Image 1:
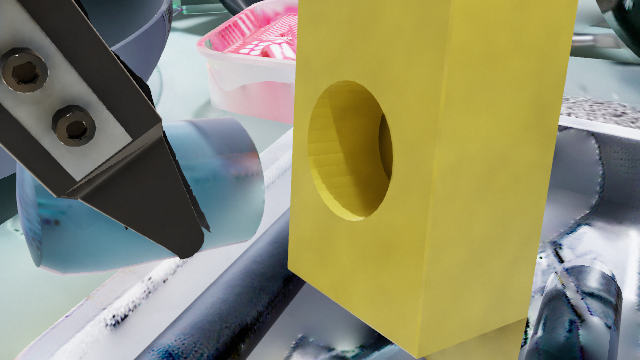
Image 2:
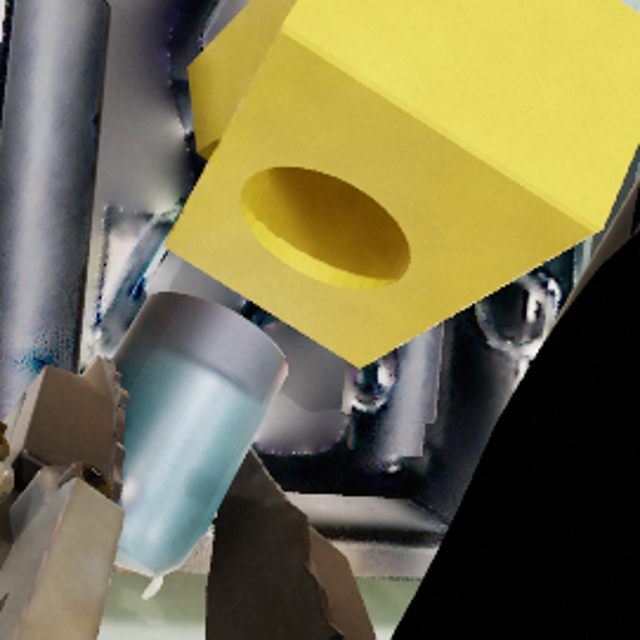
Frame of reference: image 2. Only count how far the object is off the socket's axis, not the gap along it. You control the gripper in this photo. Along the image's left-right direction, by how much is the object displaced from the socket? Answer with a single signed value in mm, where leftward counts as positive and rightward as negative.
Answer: +8 mm
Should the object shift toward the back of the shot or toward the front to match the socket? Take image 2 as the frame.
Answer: Toward the front
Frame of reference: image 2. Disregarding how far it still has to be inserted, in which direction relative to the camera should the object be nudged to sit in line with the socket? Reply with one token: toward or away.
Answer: toward
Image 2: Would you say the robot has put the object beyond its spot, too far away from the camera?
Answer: Yes
